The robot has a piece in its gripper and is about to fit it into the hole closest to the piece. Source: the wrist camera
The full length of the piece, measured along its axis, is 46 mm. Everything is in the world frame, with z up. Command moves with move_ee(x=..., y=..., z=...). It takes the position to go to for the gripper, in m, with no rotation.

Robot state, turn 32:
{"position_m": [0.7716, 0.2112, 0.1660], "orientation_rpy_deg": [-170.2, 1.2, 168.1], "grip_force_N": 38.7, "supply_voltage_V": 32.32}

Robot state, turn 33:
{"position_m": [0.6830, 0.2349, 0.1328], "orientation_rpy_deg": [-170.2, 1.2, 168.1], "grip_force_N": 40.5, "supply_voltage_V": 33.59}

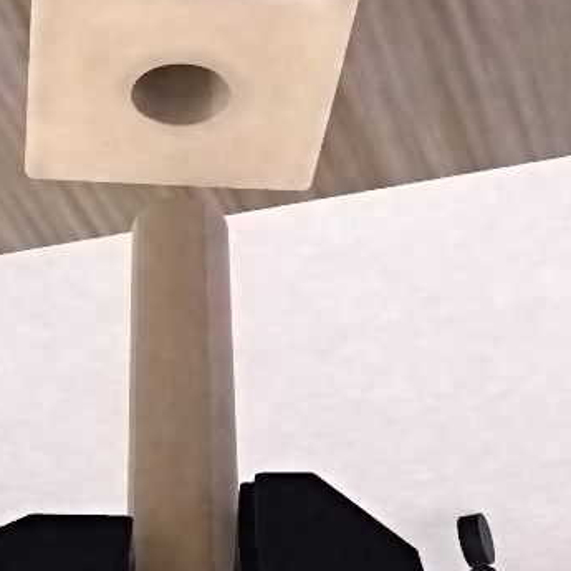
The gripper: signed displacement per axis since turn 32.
[-0.0886, 0.0237, -0.0332]
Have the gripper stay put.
move_ee(x=0.6830, y=0.2349, z=0.1328)
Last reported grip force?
40.5 N
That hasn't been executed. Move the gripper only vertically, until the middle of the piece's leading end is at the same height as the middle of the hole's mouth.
move_ee(x=0.6830, y=0.2349, z=0.1176)
